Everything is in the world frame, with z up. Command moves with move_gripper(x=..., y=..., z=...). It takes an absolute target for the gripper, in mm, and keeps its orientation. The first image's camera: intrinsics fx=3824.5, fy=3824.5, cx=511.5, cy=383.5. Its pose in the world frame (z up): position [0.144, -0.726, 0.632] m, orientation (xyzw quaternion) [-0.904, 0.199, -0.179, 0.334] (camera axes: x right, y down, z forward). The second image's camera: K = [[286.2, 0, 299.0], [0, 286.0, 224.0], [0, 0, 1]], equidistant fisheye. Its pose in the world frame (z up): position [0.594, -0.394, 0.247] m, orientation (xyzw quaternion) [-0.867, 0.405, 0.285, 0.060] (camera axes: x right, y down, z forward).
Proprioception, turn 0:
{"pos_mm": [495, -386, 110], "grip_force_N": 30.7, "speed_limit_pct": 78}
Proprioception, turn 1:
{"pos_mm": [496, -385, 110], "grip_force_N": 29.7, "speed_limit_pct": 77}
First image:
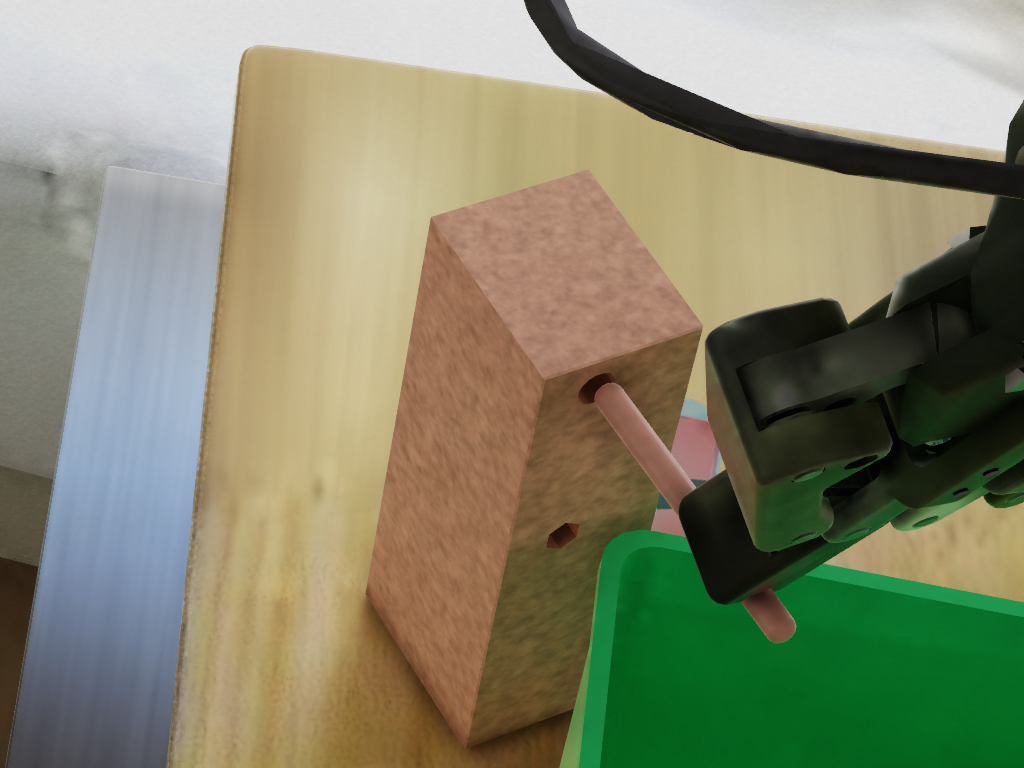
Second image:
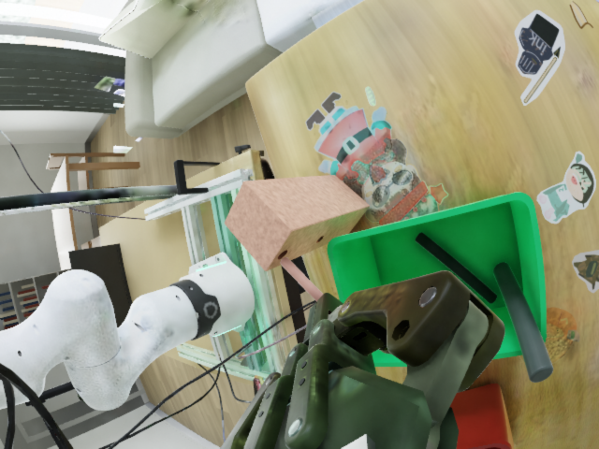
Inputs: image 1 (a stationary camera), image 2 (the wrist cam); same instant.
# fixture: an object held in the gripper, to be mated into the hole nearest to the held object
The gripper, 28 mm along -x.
move_gripper(x=468, y=-385, z=110)

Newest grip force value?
29.7 N
